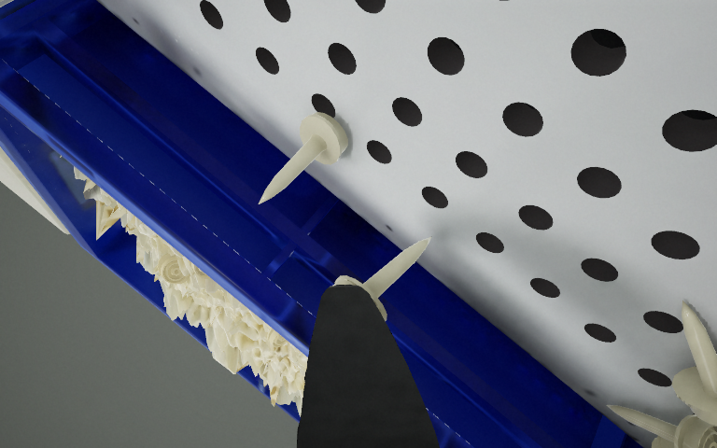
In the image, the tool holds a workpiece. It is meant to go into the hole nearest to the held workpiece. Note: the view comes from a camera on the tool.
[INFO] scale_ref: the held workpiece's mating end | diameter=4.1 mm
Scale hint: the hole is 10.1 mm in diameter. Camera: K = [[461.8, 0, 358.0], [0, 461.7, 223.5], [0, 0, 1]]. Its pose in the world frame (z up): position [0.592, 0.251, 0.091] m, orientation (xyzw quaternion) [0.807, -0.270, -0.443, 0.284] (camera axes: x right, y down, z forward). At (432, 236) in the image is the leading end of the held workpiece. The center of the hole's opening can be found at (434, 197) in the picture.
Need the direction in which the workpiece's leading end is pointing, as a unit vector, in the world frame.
[0.08, -0.19, -0.98]
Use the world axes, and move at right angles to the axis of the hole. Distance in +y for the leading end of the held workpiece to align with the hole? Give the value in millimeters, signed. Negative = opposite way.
6.2
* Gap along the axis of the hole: 13.2 mm
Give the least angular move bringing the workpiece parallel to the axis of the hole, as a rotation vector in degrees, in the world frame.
[11, 4, 0]
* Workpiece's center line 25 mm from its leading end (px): (378, 283)
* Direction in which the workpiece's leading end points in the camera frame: [0.72, -0.56, 0.41]
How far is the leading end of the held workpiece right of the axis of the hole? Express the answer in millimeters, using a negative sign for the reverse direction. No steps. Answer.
6.7
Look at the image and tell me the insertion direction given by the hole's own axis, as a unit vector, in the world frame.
[0.00, 0.00, -1.00]
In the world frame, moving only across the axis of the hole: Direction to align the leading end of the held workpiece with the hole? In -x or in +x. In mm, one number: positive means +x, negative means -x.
-2.7
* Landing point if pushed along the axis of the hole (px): (451, 208)
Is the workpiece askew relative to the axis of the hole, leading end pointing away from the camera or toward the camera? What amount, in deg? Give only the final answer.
0 degrees
